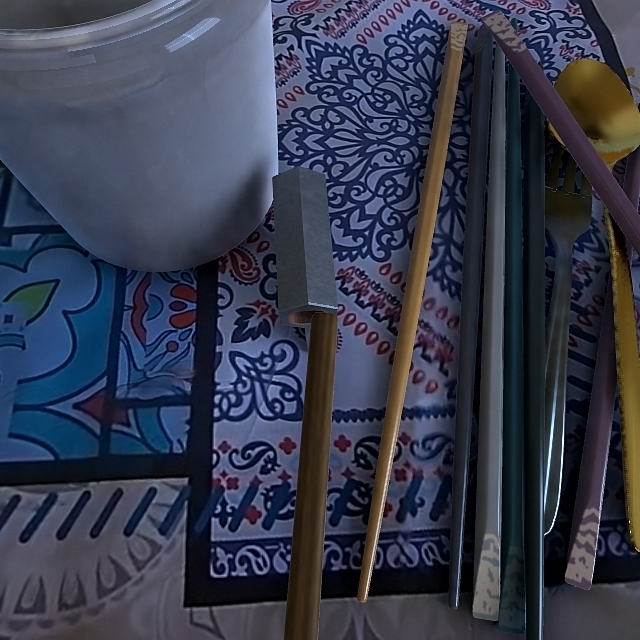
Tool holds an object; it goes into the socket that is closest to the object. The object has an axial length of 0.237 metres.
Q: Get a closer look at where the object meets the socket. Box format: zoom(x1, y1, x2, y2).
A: zoom(260, 240, 410, 390)
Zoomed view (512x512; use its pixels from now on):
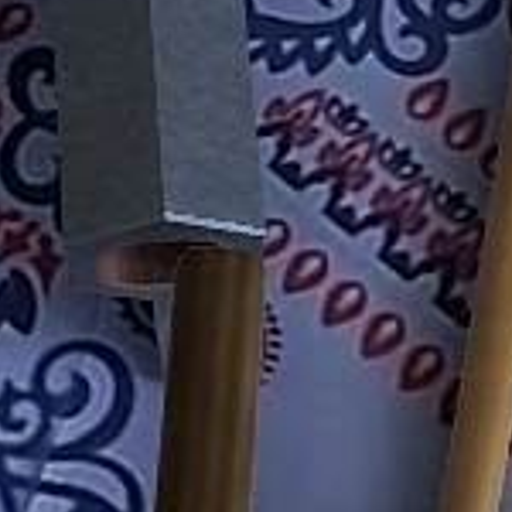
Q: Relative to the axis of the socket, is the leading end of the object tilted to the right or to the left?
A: Right
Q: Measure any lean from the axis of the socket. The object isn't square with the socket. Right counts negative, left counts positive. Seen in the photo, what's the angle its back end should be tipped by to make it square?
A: -8°
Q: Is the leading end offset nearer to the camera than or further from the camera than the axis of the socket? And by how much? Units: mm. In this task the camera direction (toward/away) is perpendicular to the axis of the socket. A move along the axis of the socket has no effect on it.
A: 8 mm nearer
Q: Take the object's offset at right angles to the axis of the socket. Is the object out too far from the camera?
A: No
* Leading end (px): [221, 262]
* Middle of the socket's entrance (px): [165, 263]
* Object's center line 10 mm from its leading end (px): [212, 380]
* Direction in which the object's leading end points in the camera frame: [0.07, -0.90, 0.43]
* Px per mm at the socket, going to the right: 12.0
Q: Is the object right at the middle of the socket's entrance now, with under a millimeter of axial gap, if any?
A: No
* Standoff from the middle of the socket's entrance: 3 mm
